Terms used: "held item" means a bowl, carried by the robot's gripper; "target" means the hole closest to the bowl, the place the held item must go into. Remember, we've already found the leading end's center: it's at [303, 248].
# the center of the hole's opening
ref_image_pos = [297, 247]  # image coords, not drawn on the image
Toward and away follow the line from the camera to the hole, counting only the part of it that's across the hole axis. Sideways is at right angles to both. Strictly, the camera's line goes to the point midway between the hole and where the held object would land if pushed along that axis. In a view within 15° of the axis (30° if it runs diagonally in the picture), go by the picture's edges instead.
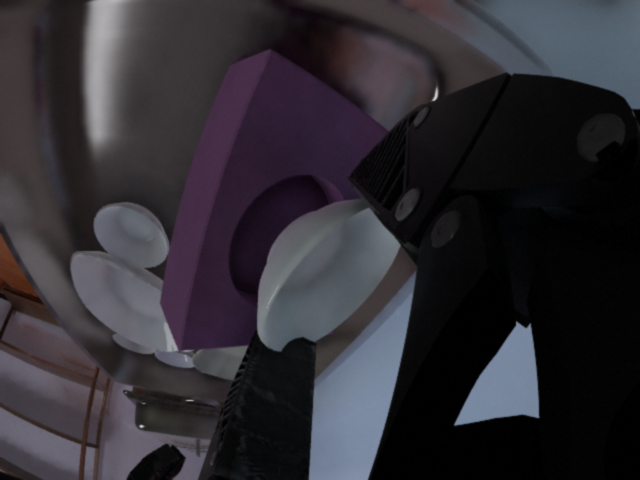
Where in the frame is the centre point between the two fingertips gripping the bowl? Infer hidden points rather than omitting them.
[330, 265]
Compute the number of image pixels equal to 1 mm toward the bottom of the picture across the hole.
2.3
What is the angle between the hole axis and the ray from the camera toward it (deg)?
44
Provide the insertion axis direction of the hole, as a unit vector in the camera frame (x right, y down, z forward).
[-0.63, -0.36, 0.68]
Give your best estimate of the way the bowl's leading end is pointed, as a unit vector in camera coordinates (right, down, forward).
[-0.65, -0.56, 0.51]
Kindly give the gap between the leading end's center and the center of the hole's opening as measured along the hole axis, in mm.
6.0
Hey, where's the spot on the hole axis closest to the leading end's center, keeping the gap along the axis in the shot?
[305, 253]
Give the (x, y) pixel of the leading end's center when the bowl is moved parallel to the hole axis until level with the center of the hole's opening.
[294, 242]
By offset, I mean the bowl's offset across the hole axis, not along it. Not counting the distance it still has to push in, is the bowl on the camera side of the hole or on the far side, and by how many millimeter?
On the camera side, 2.7 mm.
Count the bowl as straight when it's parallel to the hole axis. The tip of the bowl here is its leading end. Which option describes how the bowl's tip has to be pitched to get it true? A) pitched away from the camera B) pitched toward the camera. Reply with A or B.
A
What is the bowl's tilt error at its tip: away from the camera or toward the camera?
The tip is off by 12° toward the camera.
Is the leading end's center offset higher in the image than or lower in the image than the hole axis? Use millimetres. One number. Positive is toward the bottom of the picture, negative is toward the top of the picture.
-1.3
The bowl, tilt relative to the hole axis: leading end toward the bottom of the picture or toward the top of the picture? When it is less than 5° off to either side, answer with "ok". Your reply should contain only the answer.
up
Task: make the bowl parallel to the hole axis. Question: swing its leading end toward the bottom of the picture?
yes
